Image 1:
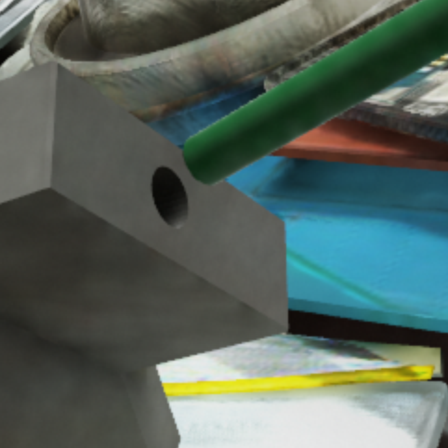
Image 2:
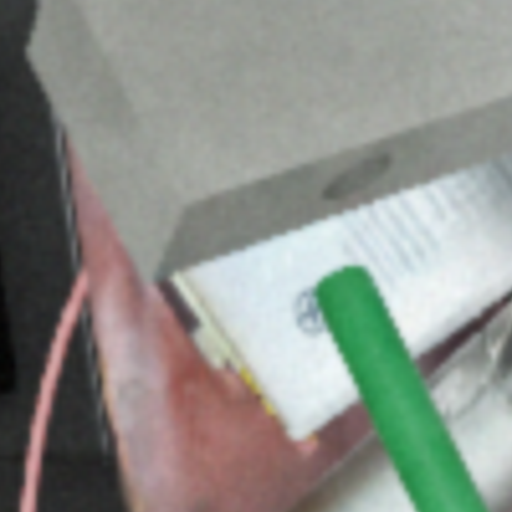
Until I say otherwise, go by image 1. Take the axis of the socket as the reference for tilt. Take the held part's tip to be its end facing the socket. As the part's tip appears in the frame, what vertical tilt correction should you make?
Tip tilted up
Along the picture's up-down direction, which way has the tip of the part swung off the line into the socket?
Downward
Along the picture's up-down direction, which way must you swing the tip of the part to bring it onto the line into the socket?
Upward
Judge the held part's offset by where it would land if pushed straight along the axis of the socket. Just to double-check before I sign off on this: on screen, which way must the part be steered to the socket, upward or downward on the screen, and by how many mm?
Downward, 2.9 mm
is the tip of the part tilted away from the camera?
yes
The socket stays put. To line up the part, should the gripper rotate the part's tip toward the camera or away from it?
Rotate the tip 3° toward the camera.
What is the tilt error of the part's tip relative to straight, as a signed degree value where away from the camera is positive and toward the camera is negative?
+3°
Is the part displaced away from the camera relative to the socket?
No
